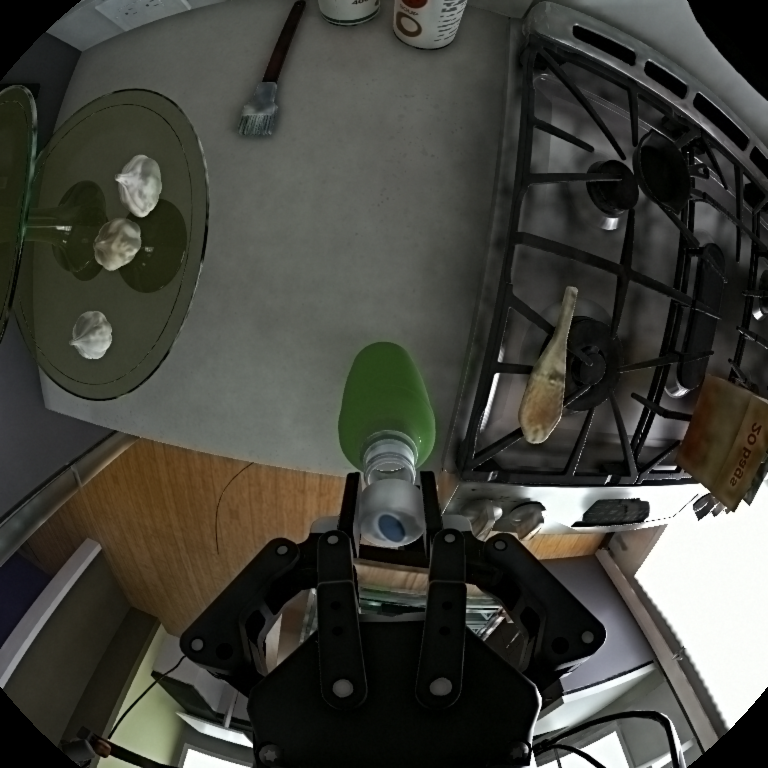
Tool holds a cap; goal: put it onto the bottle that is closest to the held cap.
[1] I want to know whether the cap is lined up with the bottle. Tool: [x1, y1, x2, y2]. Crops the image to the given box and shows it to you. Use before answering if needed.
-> [320, 440, 440, 560]
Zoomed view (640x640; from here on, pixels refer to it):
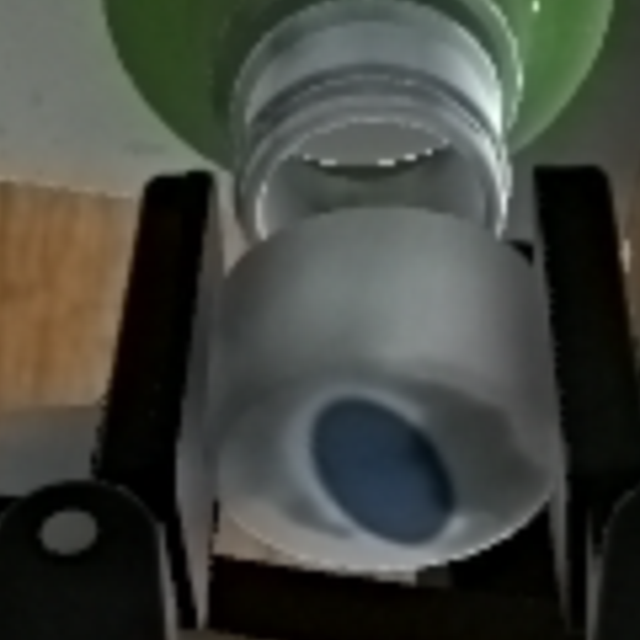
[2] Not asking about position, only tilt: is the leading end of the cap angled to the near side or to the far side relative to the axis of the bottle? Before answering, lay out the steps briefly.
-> If it were straight, the cap would be seen about 38° from end-on
It's seen about 47° from end-on
Its rear end leans 47 - 38 = 9° to the far side, so its leading end points to the near side
Answer: Near side
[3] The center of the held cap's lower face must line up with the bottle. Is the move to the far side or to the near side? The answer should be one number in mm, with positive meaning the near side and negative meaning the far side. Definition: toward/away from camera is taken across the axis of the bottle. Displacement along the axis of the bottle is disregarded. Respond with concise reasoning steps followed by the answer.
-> Leading end at [381, 327], bottle at [372, 217]
Gap along the axis ≈ 18.3 mm
Pushed straight on, it lands at [376, 211]
Its miss has a component of 6.1 px to the near side
Scale that way ≈ 8.36 px/mm
Offset = 6.1 / 8.36 = 0.7 mm
Answer: -0.7
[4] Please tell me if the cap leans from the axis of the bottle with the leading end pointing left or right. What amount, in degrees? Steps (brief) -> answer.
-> Leading end at [381, 327]
10 mm back along its center line: [382, 411]
If it were straight, that would be at [384, 399]
The difference has a component of 3.0 px left
At about 11.94 px/mm, that's 3.0 / 11.94 = 0.3 mm
Its rear end leans asin(0.3 / 10) = 2° that way, so its leading end points right
Answer: Right, 2°
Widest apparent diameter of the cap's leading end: 339 px
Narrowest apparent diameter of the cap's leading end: 228 px
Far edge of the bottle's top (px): [377, 321]
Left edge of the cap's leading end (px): [212, 329]
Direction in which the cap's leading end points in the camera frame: [0.01, -0.45, 0.89]
